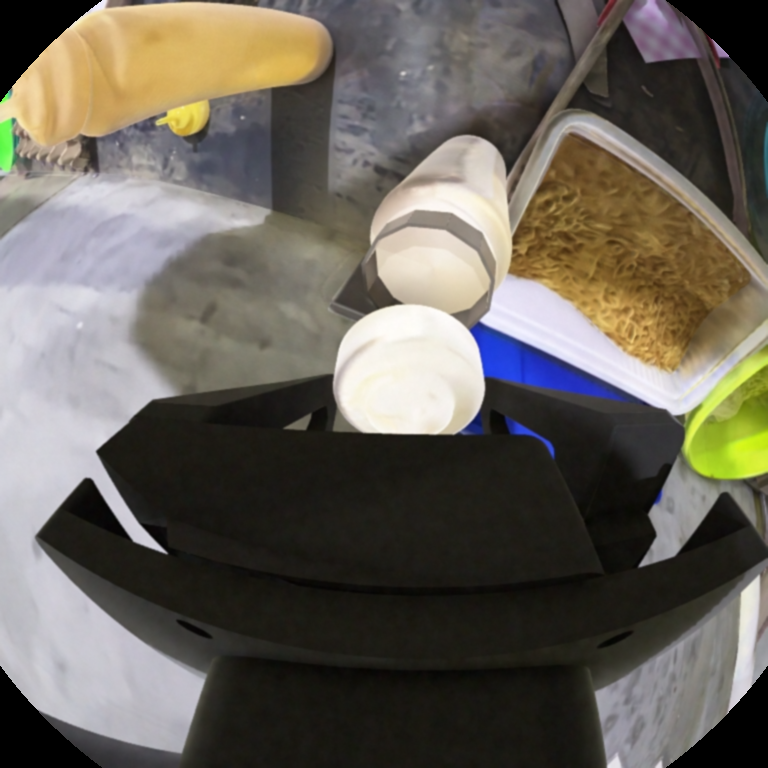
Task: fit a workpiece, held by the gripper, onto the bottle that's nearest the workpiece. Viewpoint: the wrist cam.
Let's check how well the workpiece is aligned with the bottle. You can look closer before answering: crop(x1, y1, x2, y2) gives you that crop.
crop(240, 140, 550, 450)
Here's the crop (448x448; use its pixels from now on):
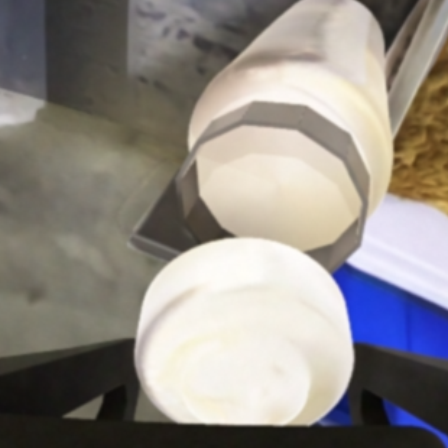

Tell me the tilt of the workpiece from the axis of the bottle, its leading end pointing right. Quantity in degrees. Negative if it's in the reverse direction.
-13

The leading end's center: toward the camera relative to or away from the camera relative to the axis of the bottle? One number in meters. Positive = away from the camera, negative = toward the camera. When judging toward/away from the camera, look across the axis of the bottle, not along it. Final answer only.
0.024

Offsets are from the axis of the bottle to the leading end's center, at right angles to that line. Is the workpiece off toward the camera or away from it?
away

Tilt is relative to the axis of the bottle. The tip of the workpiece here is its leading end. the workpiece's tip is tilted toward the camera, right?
no

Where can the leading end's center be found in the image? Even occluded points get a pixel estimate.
(245, 327)

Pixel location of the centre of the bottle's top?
(268, 211)

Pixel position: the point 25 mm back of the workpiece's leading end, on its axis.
(244, 405)

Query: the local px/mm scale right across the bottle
4.0

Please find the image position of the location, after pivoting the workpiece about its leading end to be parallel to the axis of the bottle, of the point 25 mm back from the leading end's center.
(218, 406)

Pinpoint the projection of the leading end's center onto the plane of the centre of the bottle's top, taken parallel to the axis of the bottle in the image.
(261, 279)
